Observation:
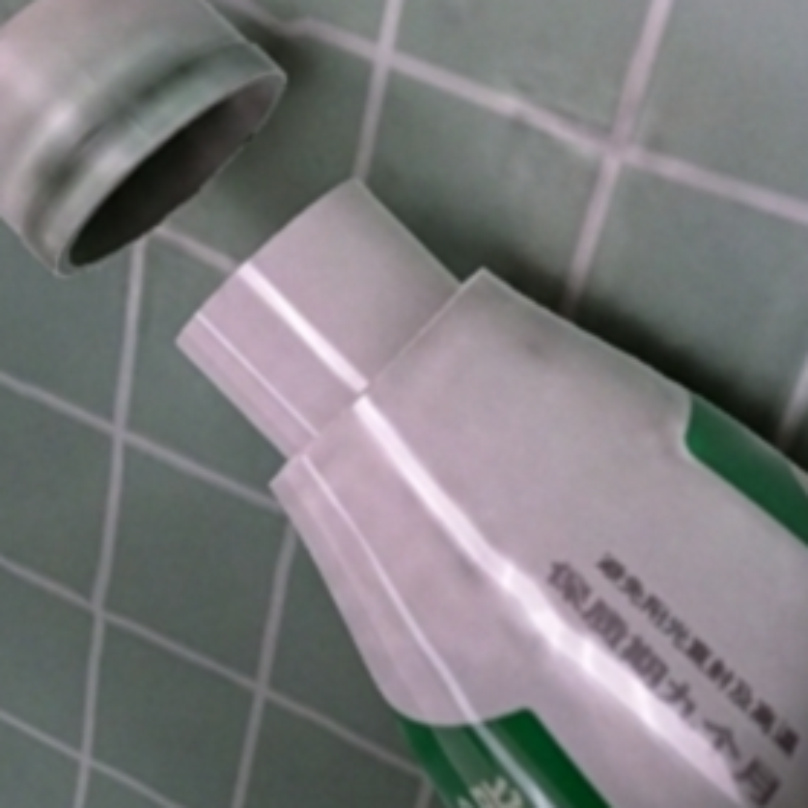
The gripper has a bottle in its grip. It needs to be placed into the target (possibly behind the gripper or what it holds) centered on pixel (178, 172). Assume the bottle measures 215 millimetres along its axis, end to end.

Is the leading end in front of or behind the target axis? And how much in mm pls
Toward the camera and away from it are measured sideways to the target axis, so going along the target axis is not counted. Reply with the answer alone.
2.0 mm in front
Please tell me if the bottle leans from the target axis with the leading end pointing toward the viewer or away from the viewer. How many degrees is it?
1 deg away
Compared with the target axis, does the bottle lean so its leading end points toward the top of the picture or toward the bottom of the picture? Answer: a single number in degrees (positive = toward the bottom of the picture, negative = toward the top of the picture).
-1
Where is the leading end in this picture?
(270, 259)
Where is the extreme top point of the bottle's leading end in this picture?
(357, 179)
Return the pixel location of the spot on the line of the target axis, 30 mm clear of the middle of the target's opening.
(340, 330)
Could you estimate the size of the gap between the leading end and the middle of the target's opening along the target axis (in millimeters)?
17.0
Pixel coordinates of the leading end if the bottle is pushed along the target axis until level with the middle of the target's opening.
(177, 168)
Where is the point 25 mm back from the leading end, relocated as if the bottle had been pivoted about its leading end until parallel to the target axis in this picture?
(407, 392)
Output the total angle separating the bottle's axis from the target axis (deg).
1
